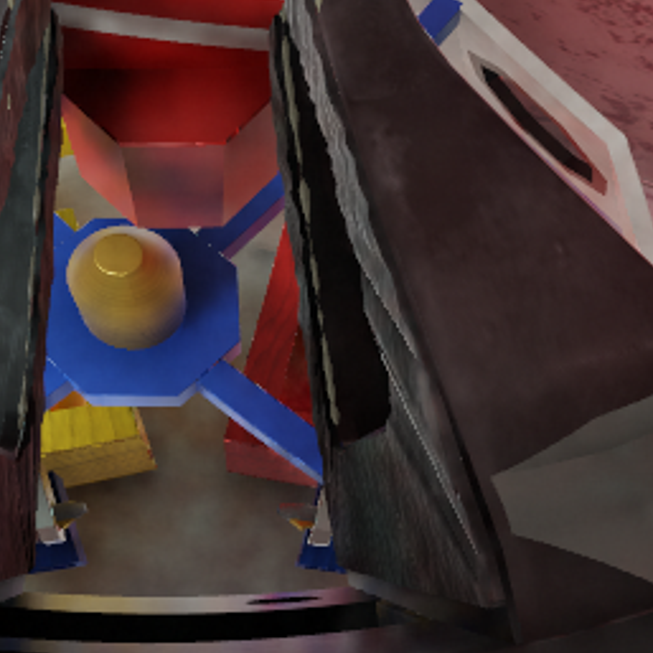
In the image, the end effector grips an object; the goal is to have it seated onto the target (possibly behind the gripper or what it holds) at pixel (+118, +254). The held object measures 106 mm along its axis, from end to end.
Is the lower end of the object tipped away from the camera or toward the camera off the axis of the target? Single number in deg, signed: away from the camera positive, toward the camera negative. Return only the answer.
5

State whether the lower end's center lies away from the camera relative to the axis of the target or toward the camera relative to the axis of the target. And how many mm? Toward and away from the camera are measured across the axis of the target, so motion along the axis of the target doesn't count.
Away, 10 mm

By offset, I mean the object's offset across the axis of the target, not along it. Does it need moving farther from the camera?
No.

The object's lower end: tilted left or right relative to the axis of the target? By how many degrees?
0 degrees

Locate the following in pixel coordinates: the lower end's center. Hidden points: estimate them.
(178, 143)

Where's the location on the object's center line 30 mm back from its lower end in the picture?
(171, 49)

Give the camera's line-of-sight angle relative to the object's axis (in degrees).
22 degrees

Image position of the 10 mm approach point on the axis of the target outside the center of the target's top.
(111, 230)

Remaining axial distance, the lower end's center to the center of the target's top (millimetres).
16 mm

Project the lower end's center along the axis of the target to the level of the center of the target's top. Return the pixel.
(183, 188)

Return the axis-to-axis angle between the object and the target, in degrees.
5 degrees
